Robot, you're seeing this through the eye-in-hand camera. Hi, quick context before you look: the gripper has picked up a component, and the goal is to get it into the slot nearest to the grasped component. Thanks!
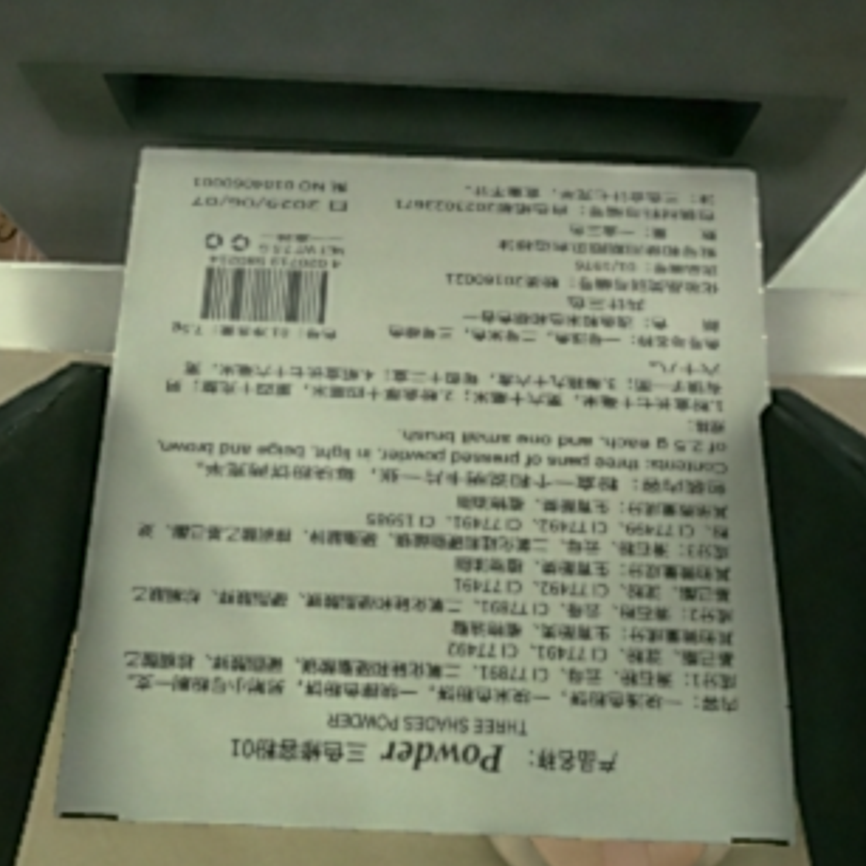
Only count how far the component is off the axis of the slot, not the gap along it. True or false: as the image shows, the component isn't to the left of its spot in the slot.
True

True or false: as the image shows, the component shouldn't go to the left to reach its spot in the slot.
False

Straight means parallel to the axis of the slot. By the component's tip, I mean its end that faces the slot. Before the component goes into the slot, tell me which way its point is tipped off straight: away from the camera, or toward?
Away

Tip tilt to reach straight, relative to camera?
2° toward the camera.

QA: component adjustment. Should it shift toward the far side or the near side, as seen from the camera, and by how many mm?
Near side, 10.8 mm

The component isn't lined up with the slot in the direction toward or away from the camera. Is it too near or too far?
Too far

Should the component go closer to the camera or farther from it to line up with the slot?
Closer
